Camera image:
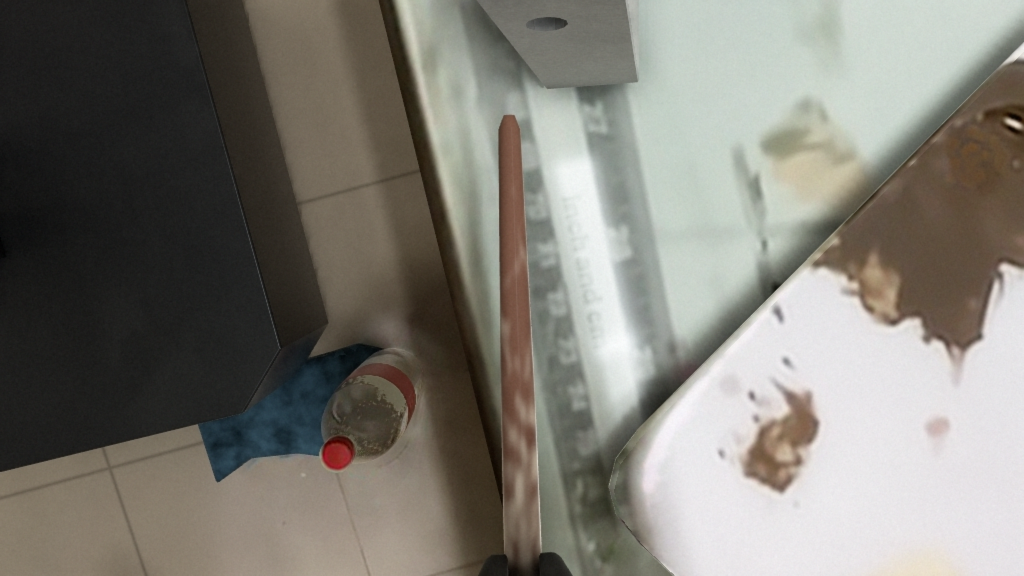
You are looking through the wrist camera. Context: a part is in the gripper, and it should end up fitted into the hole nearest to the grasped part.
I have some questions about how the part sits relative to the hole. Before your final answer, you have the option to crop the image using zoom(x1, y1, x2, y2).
zoom(300, 0, 660, 360)
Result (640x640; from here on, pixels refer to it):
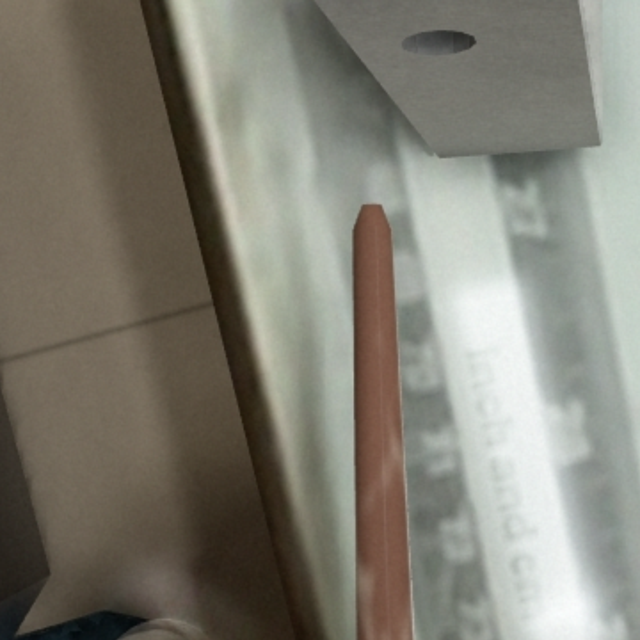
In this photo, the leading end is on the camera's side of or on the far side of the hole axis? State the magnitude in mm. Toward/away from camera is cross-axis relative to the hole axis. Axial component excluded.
far side, 0.7 mm
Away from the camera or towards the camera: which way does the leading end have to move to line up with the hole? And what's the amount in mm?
towards, 0.7 mm
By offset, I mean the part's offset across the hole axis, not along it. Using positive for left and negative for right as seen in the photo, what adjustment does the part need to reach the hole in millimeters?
-5.5 mm
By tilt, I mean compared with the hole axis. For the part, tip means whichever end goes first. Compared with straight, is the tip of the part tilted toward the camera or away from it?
The tip is tilted 5° toward the camera.
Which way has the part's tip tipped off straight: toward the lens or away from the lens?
Toward the lens, by 5°.
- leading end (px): (371, 204)
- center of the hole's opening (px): (438, 43)
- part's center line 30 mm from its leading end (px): (383, 573)
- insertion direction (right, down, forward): [-0.02, -1.00, -0.08]
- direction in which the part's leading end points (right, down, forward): [-0.03, -0.99, -0.17]
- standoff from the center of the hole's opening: 12.0 mm
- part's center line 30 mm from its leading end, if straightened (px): (379, 579)
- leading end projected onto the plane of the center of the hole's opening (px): (367, 48)
